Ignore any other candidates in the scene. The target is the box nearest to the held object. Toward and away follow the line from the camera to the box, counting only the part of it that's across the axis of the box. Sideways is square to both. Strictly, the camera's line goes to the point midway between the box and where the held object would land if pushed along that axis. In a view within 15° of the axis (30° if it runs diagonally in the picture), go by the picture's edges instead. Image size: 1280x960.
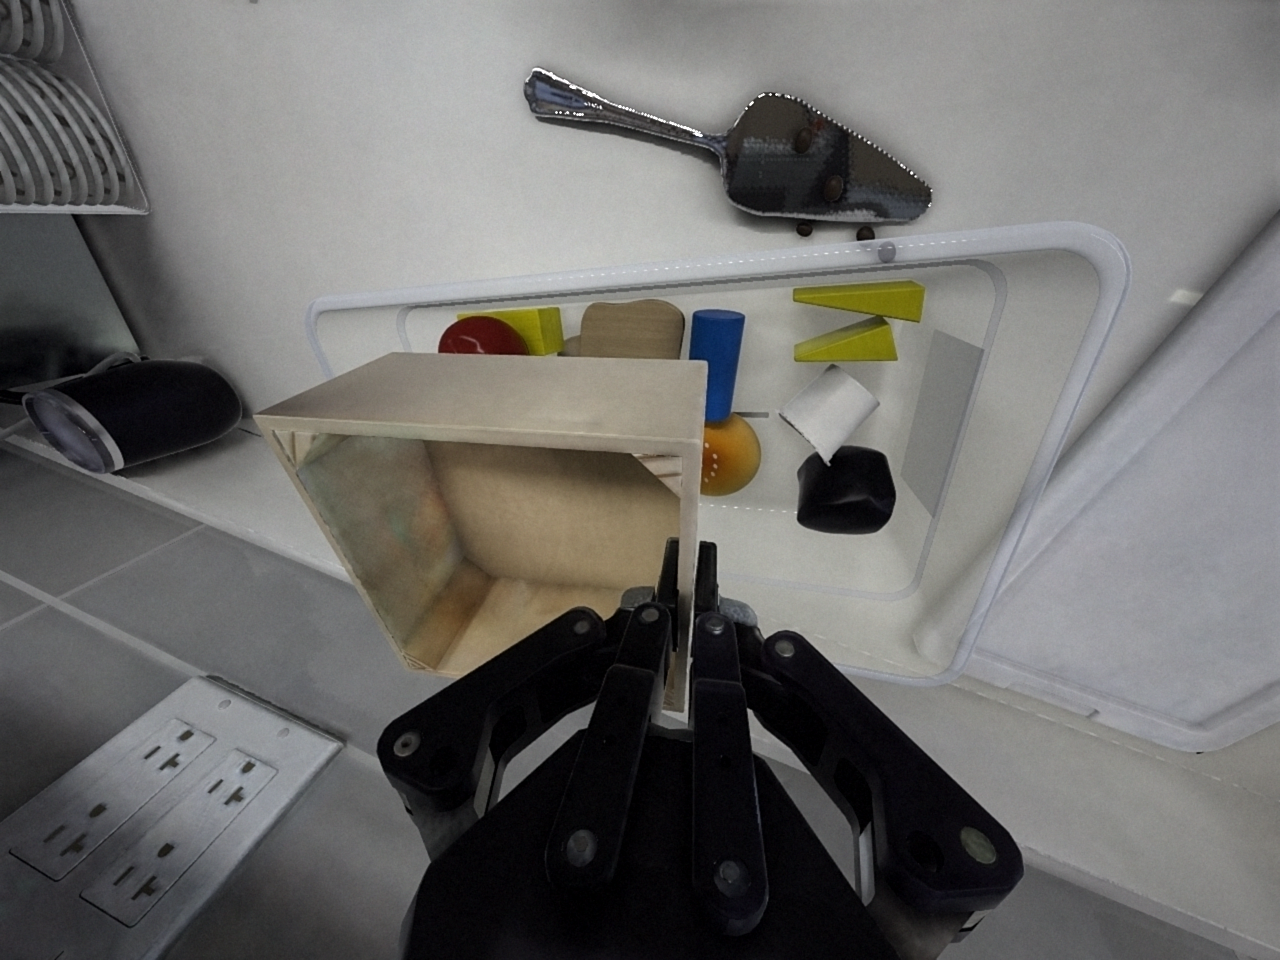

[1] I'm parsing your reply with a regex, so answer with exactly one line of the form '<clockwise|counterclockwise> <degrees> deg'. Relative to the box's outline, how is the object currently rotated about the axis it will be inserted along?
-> clockwise 5 deg
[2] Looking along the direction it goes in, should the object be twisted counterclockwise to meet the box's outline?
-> Yes.
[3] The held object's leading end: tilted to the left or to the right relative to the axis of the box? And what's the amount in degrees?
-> 9 degrees left
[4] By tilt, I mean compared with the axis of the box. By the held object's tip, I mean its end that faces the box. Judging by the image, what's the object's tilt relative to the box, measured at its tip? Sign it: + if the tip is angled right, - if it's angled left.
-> -9°
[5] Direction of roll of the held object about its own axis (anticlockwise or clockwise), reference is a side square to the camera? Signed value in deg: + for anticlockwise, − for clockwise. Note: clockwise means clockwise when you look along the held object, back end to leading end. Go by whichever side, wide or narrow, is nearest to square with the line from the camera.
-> 29
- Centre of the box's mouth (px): (619, 495)
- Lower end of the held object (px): (562, 491)
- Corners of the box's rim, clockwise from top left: (304, 312), (1124, 242), (944, 684), (432, 588)
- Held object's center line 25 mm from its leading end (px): (544, 524)
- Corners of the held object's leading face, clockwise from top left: (390, 351), (709, 360), (693, 597), (471, 572)
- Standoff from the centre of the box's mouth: 14 mm
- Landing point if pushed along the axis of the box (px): (575, 477)
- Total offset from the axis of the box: 25 mm
